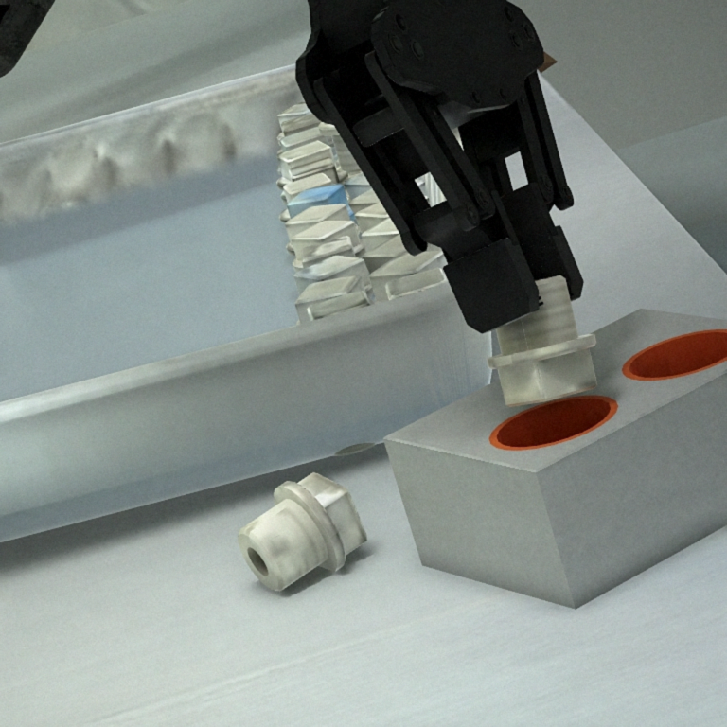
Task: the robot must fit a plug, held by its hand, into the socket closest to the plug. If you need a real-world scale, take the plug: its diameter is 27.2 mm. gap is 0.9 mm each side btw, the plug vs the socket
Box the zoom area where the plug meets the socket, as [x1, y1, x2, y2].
[470, 270, 690, 490]
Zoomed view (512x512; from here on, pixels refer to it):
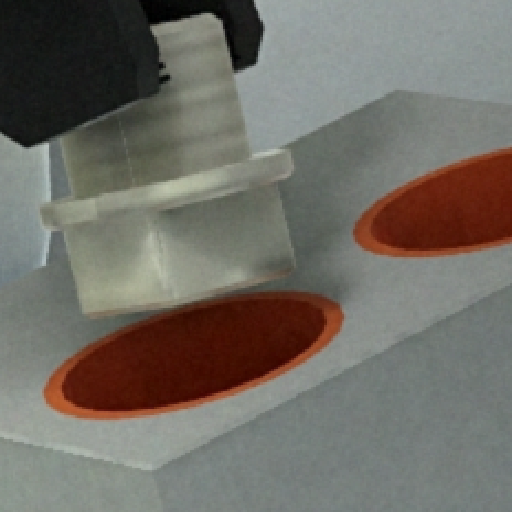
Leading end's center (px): [190, 296]
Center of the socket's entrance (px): [193, 354]
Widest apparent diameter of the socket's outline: 275 px
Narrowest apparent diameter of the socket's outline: 88 px
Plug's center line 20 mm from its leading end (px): [148, 113]
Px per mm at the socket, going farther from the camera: 3.0
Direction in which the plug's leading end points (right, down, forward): [0.23, 0.97, 0.03]
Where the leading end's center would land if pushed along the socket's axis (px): [205, 348]

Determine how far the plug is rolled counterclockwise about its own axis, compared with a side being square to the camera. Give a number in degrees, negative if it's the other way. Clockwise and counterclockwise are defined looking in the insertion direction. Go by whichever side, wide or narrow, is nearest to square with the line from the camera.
35

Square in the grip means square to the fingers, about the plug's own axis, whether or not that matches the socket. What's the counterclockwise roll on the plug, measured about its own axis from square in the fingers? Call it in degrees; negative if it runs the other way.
-30

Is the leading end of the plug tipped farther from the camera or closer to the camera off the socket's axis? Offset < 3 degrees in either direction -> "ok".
Closer

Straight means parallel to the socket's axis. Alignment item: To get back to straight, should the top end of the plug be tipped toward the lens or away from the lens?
The top end should be tipped 15° toward the lens.
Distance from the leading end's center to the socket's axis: 2 mm
